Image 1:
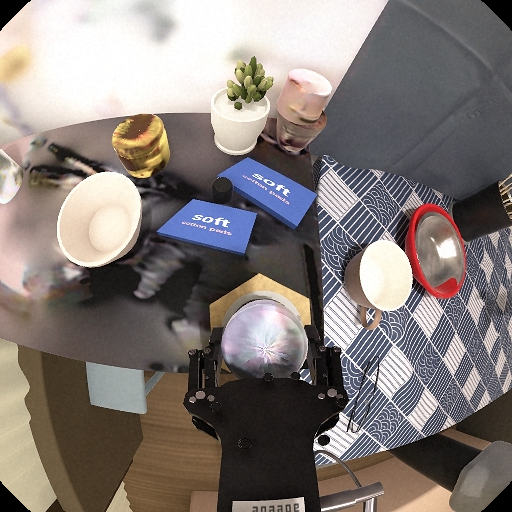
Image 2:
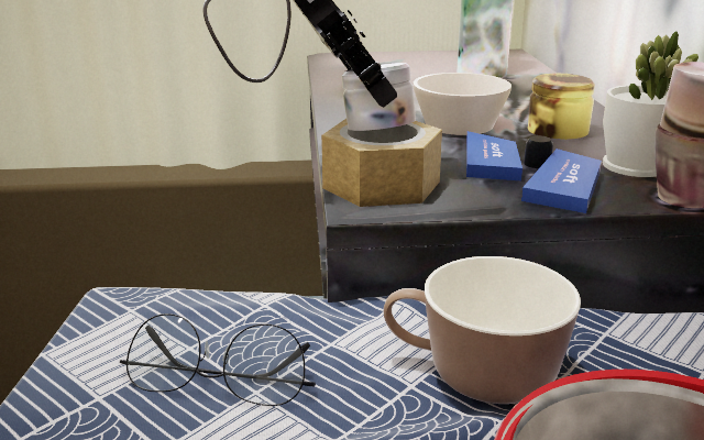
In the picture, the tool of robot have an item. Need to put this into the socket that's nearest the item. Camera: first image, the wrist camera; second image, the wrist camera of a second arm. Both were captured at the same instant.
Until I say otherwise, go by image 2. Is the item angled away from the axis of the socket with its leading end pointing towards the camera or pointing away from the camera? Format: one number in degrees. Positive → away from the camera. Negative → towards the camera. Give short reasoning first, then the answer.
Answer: If it were straight, the item would be seen about 73° from end-on
It's seen about 83° from end-on
Its back end leans 83 - 73 = 10° away from the camera, so its leading end points towards the camera
Answer: -10

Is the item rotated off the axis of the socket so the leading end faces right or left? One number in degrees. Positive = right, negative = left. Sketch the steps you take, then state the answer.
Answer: Leading end at [382, 124]
10 mm back along its center line: [380, 112]
If it were straight, that would be at [382, 113]
The difference has a component of 1.5 px left
At about 1.14 px/mm, that's 1.5 / 1.14 = 1.3 mm
Its back end leans asin(1.3 / 10) = 7° that way, so its leading end points right
Answer: 7

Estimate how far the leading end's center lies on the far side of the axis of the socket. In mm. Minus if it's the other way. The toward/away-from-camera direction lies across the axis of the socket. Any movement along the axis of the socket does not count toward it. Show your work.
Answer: Image 2: leading end at [382, 124], socket at [382, 131]
Image 1: leading end at [263, 333], socket at [263, 331]
Let g be the gap along the axis, d the offset away from image 2's camera, and s the offset to the right in image 2
s ≈ -0.4 mm
In image 2 it looks 6.6 mm out along the axis: 0.95 g + 0.3 d = 6.6
In image 1 it looks 1.0 mm out along the axis: 0.21 g - 0.9 d - 0.39 s = 1.0
Solving: g = 6.7 mm, d = 0.6 mm
Answer: 0.6

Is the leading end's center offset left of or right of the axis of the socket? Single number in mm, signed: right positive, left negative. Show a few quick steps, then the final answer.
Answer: Leading end at [382, 124], socket at [382, 131]
Gap along the axis ≈ 6.7 mm
Pushed straight in, it lands at [381, 131]
Its miss has a component of 0.5 px left
Scale that way ≈ 1.13 px/mm
Offset = 0.5 / 1.13 = 0.4 mm
Answer: -0.4

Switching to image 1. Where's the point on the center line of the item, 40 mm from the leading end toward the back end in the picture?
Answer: [264, 345]

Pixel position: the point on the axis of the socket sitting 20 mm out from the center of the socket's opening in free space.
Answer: [267, 334]

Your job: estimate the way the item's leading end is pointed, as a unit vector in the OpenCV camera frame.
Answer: [0.02, 0.10, 0.99]

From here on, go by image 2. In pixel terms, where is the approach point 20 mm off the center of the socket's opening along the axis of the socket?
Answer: [382, 109]

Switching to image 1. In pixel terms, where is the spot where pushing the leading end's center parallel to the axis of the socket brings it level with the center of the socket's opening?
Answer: [262, 332]
